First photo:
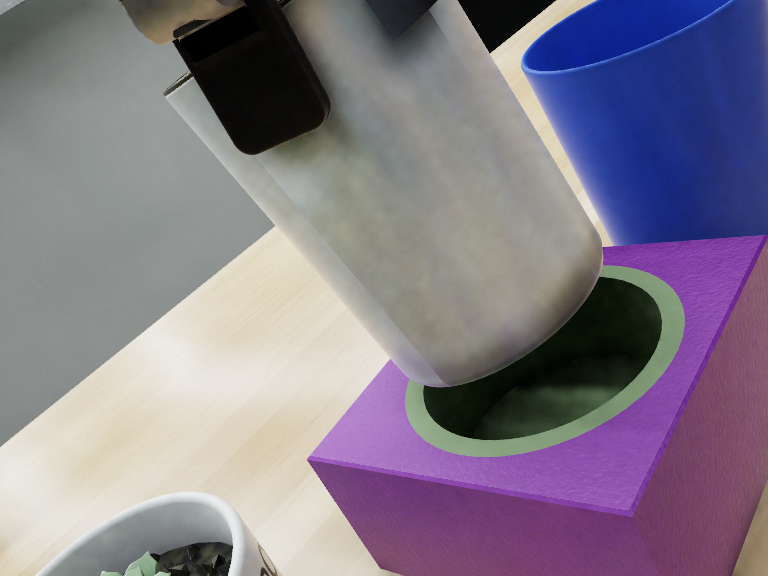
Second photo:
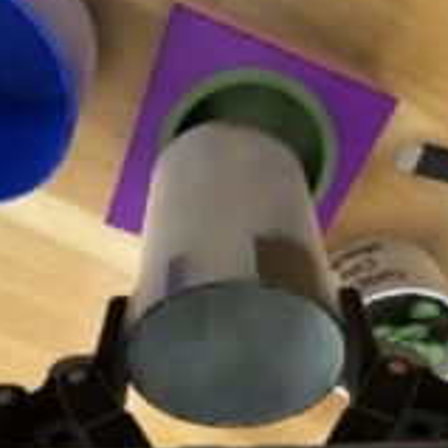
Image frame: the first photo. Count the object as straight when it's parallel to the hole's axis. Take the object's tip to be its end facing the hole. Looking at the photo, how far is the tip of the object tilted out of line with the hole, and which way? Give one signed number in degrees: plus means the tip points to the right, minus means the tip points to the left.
9°
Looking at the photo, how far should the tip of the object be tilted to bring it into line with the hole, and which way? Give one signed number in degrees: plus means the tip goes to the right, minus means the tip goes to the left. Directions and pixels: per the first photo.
-9°
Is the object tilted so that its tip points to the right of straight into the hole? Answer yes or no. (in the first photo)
yes
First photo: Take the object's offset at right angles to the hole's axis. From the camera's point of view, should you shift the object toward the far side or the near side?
The near side
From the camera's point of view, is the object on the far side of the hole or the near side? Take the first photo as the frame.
The far side
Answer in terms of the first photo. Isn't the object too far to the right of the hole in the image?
No
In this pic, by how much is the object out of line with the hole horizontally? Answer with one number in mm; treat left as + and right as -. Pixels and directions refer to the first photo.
+3.3 mm
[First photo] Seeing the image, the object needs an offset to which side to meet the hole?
The right
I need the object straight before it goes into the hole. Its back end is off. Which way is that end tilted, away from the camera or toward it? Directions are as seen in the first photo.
Away from the camera.
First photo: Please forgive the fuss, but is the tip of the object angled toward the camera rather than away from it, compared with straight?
Yes
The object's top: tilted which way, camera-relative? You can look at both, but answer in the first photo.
Away from the camera.
